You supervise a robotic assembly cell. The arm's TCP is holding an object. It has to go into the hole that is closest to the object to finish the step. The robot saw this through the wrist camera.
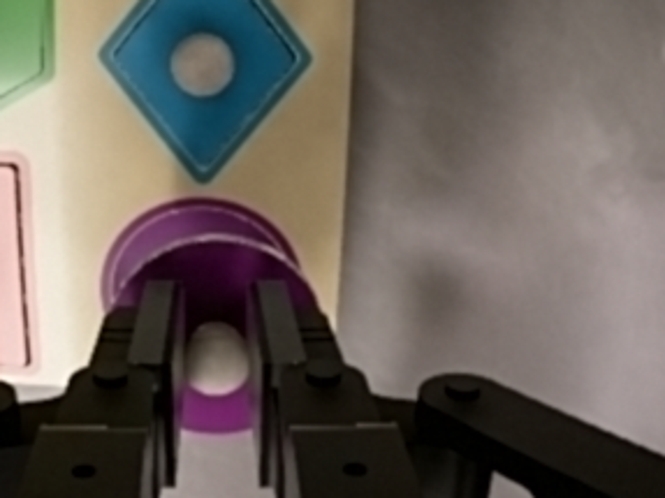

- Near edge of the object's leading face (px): (221, 233)
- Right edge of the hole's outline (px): (292, 297)
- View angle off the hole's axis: 24.6°
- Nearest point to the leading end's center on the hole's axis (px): (196, 370)
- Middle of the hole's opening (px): (201, 293)

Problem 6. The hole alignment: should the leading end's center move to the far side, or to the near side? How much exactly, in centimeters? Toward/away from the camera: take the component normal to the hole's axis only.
0.81 cm to the far side

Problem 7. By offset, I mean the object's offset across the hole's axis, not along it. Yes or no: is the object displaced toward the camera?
Yes
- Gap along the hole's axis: 3.72 cm
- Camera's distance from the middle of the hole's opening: 20.6 cm
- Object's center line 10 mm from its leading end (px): (215, 358)
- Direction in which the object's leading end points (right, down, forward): [0.00, -0.16, 0.99]
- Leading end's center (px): (216, 335)
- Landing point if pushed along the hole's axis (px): (218, 263)
